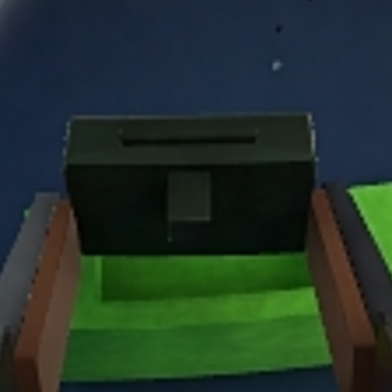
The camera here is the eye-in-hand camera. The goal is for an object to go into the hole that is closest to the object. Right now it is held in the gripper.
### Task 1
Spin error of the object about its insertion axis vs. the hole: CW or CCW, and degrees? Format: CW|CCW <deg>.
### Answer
CW 3
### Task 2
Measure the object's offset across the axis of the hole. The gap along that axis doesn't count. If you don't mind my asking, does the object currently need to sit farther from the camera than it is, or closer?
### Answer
farther
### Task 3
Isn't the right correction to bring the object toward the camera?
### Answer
No
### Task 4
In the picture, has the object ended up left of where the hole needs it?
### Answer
Yes
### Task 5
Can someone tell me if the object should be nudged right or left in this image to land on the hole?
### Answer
It should be nudged right.
